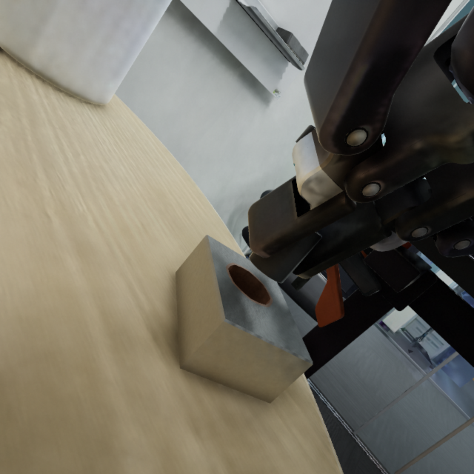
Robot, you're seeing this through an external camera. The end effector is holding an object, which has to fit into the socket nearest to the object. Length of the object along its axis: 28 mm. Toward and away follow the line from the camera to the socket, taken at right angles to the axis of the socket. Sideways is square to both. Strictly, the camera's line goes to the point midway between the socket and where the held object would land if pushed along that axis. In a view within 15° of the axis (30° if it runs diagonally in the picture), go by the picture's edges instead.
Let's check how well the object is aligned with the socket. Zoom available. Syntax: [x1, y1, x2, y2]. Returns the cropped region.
[190, 230, 300, 340]
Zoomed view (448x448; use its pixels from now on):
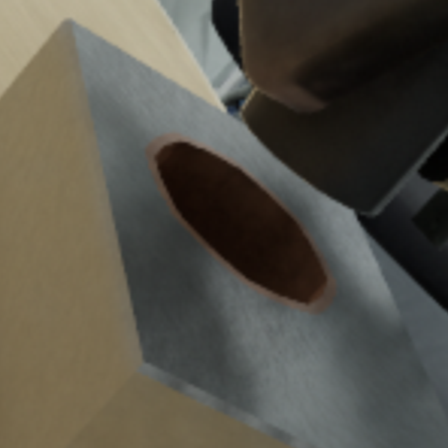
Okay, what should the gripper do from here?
Swing the object's back end 5 deg right and 7 deg toward the camera, pivoting on its leading end. Then push it straight in.
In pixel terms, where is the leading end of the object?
(308, 162)
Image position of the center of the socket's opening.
(242, 219)
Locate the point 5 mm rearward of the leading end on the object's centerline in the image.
(340, 119)
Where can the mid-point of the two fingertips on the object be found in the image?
(348, 57)
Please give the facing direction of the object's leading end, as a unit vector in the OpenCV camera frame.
[-0.58, 0.80, 0.17]
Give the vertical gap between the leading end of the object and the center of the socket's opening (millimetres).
8 mm
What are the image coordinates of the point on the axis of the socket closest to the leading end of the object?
(300, 156)
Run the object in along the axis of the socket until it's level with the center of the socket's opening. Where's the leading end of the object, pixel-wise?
(250, 225)
